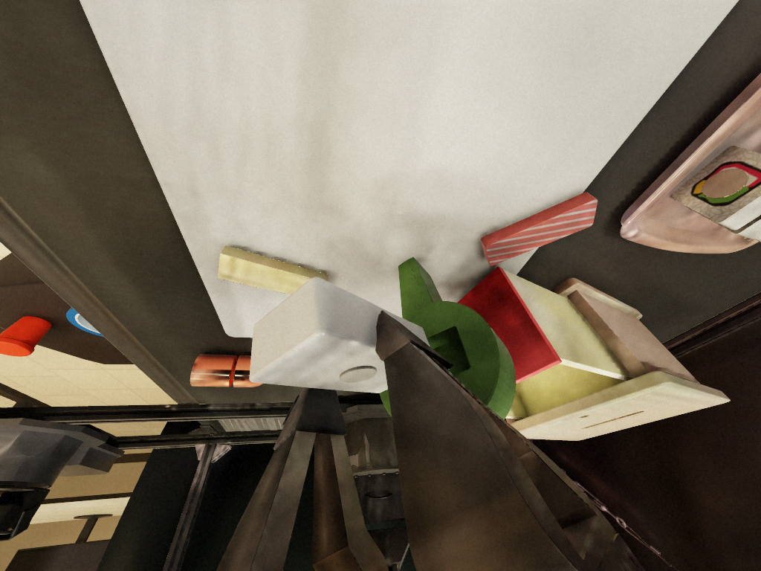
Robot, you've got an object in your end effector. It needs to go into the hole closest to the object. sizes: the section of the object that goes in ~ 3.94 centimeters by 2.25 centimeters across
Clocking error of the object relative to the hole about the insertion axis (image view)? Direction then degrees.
CCW 3 deg
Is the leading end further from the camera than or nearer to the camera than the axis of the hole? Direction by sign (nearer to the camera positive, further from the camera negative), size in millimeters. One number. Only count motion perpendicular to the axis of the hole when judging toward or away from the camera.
-5
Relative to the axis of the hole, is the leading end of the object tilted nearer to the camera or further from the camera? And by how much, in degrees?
further, 7°
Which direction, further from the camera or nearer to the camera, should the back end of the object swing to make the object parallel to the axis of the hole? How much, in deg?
further, 7°
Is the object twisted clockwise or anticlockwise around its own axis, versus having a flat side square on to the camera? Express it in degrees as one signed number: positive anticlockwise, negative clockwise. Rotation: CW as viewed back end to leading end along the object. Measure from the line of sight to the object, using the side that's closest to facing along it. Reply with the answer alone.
35
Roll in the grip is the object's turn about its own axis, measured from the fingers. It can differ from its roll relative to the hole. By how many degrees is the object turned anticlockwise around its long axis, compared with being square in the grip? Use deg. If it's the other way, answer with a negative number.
-10
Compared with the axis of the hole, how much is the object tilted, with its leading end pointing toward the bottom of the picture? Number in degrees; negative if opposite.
-8
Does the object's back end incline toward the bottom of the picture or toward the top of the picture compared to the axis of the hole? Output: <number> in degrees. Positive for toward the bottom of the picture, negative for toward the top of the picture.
8
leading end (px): (401, 360)
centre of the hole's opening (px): (428, 359)
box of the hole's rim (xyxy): [395, 325, 471, 393]
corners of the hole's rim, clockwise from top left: (395, 352), (455, 325), (471, 368), (401, 393)
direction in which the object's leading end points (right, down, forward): [0.60, 0.36, 0.72]
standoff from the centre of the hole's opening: 15 mm
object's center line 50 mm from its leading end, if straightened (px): (337, 323)
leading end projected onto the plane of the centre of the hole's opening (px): (415, 368)
